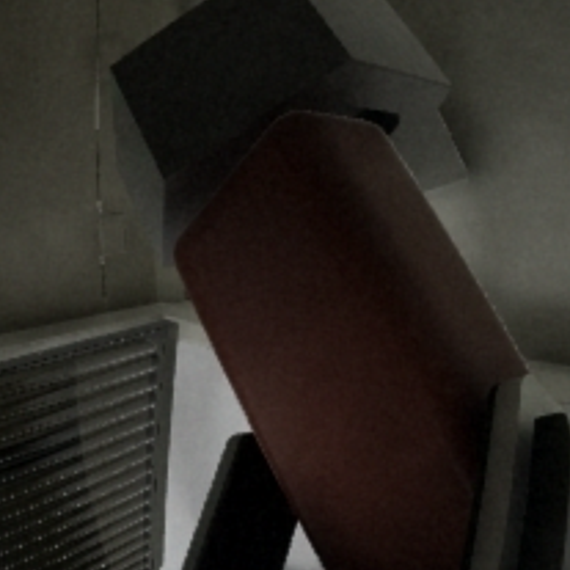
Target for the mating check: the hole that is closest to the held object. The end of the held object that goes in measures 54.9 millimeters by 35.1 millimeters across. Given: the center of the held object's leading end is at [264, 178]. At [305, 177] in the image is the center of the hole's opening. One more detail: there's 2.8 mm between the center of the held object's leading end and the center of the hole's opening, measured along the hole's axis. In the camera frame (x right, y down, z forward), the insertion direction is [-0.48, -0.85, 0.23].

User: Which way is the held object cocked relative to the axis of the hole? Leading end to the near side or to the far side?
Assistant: Far side
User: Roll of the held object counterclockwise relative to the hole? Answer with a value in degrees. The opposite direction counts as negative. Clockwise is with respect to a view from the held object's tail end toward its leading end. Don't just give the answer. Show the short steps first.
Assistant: Across its leading end, its midline runs from [213, 235] to [326, 110]
Matched to the hole, that would run from [212, 236] to [327, 110]
So it's rolled about 1° counterclockwise
Answer: 1
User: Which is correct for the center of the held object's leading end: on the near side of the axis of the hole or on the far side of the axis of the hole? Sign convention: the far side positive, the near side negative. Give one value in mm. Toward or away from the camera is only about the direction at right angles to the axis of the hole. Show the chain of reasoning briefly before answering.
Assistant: Leading end at [264, 178], hole at [305, 177]
Gap along the axis ≈ 2.8 mm
Pushed straight in, it lands at [259, 169]
Its miss has a component of 30.5 px to the near side
Scale that way ≈ 1.57 px/mm
Offset = 30.5 / 1.57 = 19.4 mm
Answer: -19.4
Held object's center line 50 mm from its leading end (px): [365, 365]
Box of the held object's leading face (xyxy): [169, 103, 365, 239]
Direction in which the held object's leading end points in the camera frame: [-0.45, -0.85, 0.28]
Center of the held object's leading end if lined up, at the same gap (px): [310, 185]
